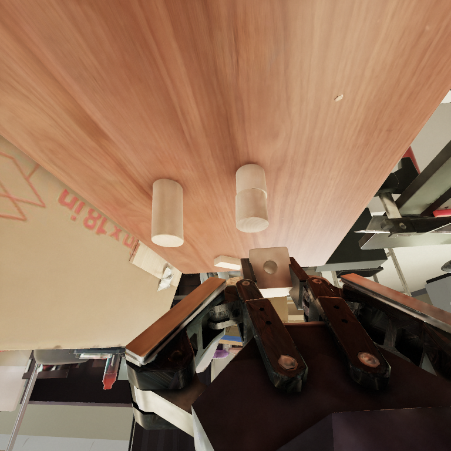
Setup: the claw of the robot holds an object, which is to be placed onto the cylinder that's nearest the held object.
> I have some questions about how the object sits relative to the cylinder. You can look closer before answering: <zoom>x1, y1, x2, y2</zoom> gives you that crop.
<zoom>200, 180, 340, 320</zoom>
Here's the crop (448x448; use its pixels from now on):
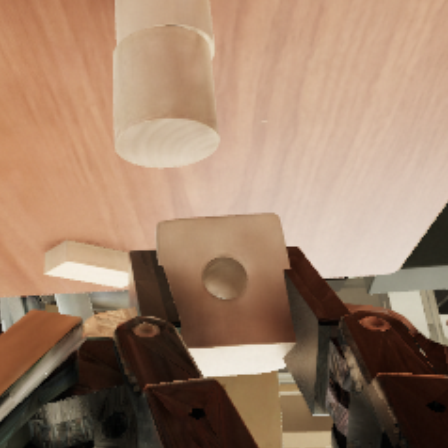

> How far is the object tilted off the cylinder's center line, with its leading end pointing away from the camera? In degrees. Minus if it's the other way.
2

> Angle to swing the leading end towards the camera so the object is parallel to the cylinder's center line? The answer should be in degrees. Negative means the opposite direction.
2

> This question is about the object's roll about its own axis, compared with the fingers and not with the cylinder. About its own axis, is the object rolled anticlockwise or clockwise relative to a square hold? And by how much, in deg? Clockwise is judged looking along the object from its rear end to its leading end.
anticlockwise, 5°
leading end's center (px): [213, 238]
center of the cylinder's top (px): [166, 145]
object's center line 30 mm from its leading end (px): [228, 360]
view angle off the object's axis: 68°
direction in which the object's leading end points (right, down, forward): [-0.02, -0.86, 0.51]
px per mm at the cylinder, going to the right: 3.7
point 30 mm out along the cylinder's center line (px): [174, 249]
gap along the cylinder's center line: 28.1 mm
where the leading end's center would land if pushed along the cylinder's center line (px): [203, 140]
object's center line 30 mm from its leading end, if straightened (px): [226, 362]
